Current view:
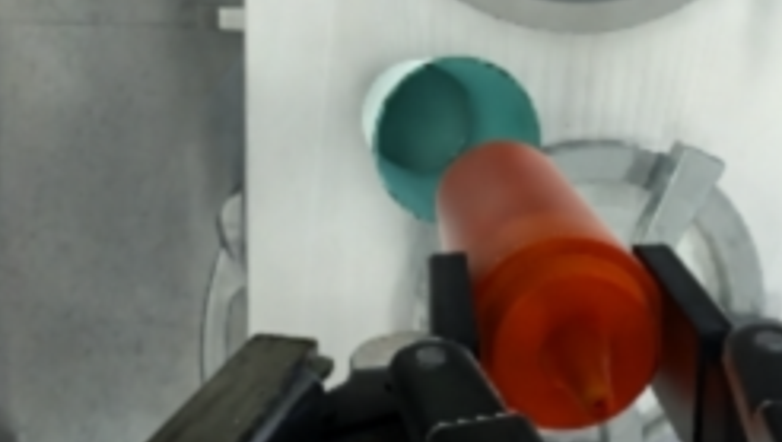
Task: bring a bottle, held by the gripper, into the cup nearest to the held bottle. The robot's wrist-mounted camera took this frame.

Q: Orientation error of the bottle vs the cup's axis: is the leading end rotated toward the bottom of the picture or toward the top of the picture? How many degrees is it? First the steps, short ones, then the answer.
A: Leading end at (500, 203)
50 mm back along its center line: (532, 268)
If it were straight, that would be at (561, 252)
The difference has a component of 15.8 px toward the bottom of the picture
At about 4.75 px/mm, that's 15.8 / 4.75 = 3.3 mm
Its tail end leans asin(3.3 / 50) = 4° that way, so its leading end points toward the top of the picture
Answer: Up, 4°
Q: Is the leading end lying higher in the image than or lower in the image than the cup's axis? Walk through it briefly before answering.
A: Leading end at (500, 203), cup at (458, 142)
Gap along the axis ≈ 18.9 mm
Pushed straight in, it lands at (483, 189)
Its miss has a component of 47.4 px toward the bottom of the picture
Scale that way ≈ 3.57 px/mm
Offset = 47.4 / 3.57 = 13.3 mm
Answer: Lower
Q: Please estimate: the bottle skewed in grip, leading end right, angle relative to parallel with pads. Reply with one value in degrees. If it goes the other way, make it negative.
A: -1
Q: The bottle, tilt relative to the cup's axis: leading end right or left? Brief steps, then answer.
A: Leading end at (500, 203)
50 mm back along its center line: (532, 268)
If it were straight, that would be at (561, 252)
The difference has a component of 28.1 px left
At about 4.73 px/mm, that's 28.1 / 4.73 = 5.9 mm
Its tail end leans asin(5.9 / 50) = 7° that way, so its leading end points right
Answer: Right
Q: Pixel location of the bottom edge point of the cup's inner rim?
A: (457, 223)
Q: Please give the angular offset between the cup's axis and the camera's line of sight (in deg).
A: 14°
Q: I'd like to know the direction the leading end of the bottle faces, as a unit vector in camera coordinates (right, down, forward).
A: [-0.05, -0.24, 0.97]
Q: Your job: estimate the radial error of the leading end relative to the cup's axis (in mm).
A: 15.1 mm
